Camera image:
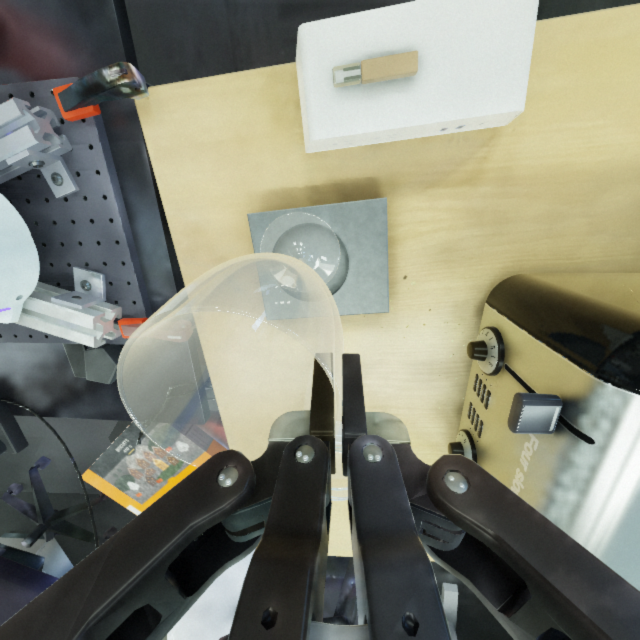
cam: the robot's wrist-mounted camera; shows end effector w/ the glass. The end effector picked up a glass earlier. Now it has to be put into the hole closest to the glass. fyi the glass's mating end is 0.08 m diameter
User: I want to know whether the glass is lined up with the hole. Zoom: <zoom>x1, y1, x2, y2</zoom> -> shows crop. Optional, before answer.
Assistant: <zoom>110, 120, 470, 480</zoom>
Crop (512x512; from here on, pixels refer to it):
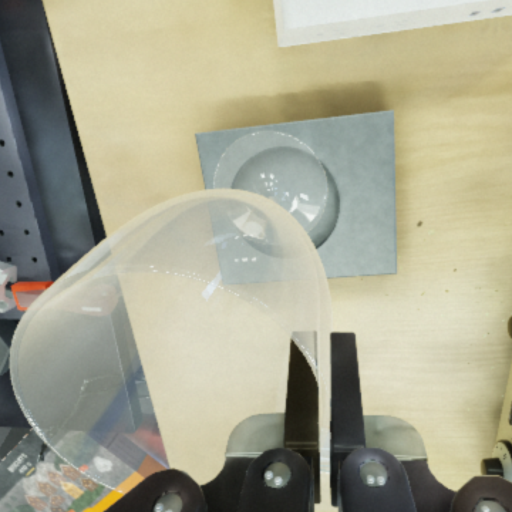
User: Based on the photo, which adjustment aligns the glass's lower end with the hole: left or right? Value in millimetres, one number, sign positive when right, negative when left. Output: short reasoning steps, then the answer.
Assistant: Leading end at [270, 190], hole at [283, 205]
Gap along the axis ≈ 13.8 mm
Pushed straight in, it lands at [273, 188]
Its miss has a component of 10.0 px left
Scale that way ≈ 1.34 px/mm
Offset = 10.0 / 1.34 = 7.5 mm
Answer: +7.5
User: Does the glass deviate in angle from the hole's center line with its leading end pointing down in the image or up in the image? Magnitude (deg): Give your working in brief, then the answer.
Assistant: Leading end at [270, 190]
50 mm back along its center line: [260, 213]
If it were straight, that would be at [256, 203]
The difference has a component of 9.5 px down in the image
At about 1.7 px/mm, that's 9.5 / 1.7 = 5.6 mm
Its tail end leans asin(5.6 / 50) = 6° that way, so its leading end points up in the image
Answer: Up, 6 deg
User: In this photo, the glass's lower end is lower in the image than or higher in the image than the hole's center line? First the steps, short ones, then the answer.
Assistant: Leading end at [270, 190], hole at [283, 205]
Gap along the axis ≈ 13.8 mm
Pushed straight in, it lands at [273, 188]
Its miss has a component of 17.0 px up in the image
Scale that way ≈ 1.37 px/mm
Offset = 17.0 / 1.37 = 12.4 mm
Answer: Higher
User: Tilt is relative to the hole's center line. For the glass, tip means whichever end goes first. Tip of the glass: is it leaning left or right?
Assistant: Left.
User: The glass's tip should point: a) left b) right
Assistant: b
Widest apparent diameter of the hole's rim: 113 px
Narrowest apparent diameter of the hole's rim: 109 px
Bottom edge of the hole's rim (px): [284, 258]
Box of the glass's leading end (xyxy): [213, 130, 327, 243]
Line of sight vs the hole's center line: 13 deg
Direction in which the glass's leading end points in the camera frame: [0.06, -0.47, 0.88]
